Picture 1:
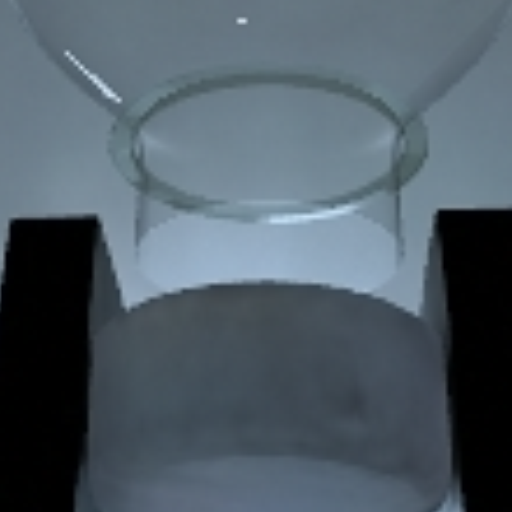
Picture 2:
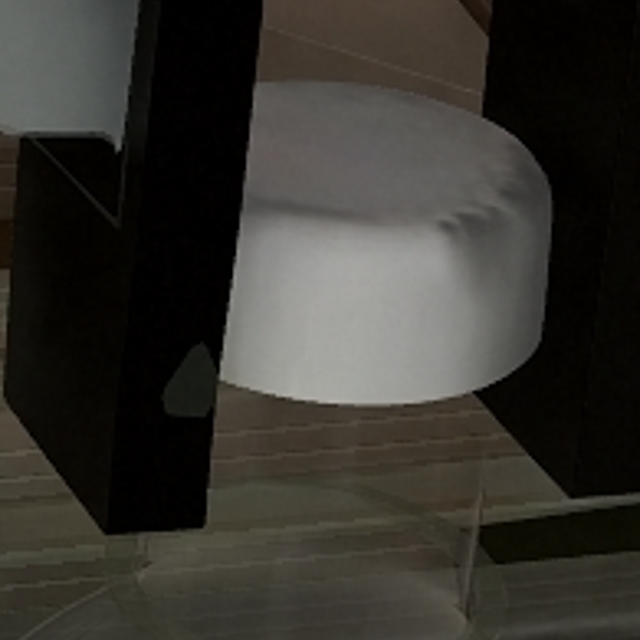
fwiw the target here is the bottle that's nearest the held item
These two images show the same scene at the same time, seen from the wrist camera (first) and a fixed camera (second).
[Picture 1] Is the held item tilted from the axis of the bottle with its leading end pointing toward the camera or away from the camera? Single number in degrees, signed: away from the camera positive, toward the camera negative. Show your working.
Leading end at [266, 360]
10 mm back along its center line: [266, 485]
If it were straight, that would be at [267, 488]
The difference has a component of 2.4 px toward the camera
At about 3.32 px/mm, that's 2.4 / 3.32 = 0.7 mm
Its rear end leans asin(0.7 / 10) = 4° that way, so its leading end points away from the camera
Answer: 4
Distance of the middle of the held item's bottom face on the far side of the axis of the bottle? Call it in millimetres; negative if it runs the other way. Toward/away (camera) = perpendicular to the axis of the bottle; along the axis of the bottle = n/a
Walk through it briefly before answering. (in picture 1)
Picture 1: leading end at [266, 360], bottle at [268, 260]
Picture 2: leading end at [330, 314], bottle at [324, 450]
Let g be the gap along the axis, d the offset away from picture 1's camera, and s the offset to the right in picture 1
s ≈ -0.1 mm
In picture 1 it looks 7.8 mm out along the axis: 0.91 g + 0.4 d = 7.8
In picture 2 it looks 9.0 mm out along the axis: 0.87 g - 0.46 d + 0.19 s = 9.0
Solving: g = 9.4 mm, d = -1.9 mm
Answer: -1.9
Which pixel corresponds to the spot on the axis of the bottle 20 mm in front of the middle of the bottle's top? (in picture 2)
[361, 188]
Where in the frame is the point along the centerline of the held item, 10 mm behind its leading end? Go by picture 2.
[344, 177]
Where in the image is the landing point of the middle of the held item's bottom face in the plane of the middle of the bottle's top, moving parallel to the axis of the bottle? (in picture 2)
[313, 435]
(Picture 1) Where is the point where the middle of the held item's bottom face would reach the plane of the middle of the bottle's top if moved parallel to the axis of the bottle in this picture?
[266, 251]
